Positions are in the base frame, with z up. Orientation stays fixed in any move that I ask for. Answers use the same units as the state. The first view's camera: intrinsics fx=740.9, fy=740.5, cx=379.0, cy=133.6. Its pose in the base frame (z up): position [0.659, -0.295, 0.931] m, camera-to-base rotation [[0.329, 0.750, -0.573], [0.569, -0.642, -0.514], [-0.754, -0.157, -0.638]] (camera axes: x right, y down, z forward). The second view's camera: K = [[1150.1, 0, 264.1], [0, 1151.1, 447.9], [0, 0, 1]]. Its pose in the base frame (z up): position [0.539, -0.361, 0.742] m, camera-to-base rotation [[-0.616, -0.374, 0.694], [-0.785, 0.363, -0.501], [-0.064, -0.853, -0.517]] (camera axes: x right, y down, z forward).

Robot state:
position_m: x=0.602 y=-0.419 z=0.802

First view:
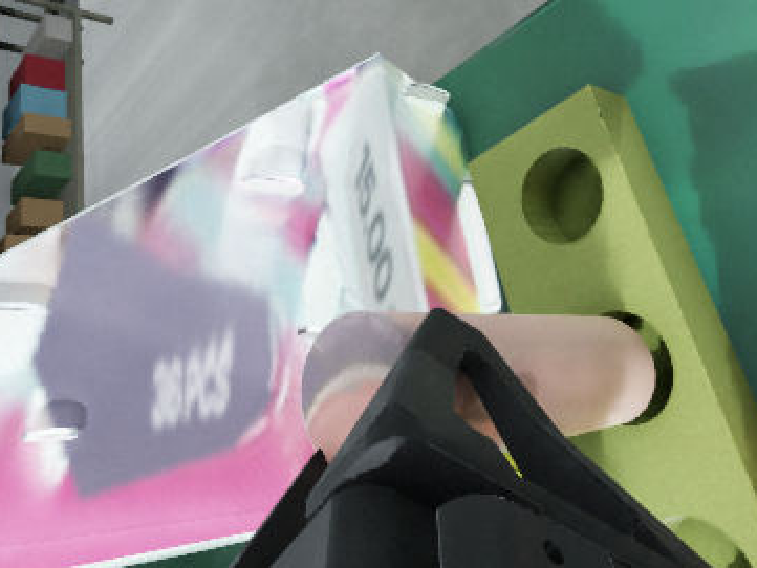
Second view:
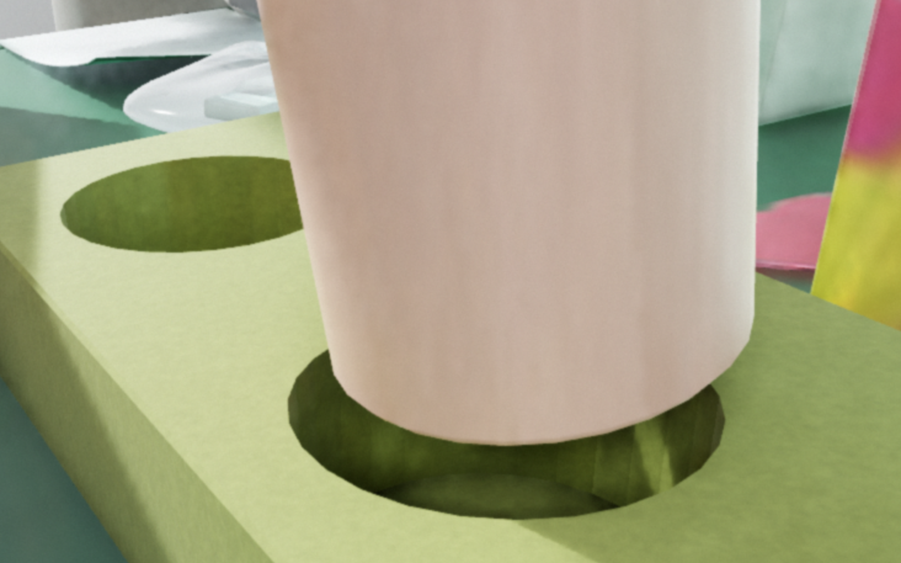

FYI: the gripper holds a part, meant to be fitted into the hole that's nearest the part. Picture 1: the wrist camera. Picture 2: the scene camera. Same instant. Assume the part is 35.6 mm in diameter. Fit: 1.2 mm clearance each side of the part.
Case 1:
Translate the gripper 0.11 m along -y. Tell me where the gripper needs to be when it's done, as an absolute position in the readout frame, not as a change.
x=0.602 y=-0.529 z=0.802
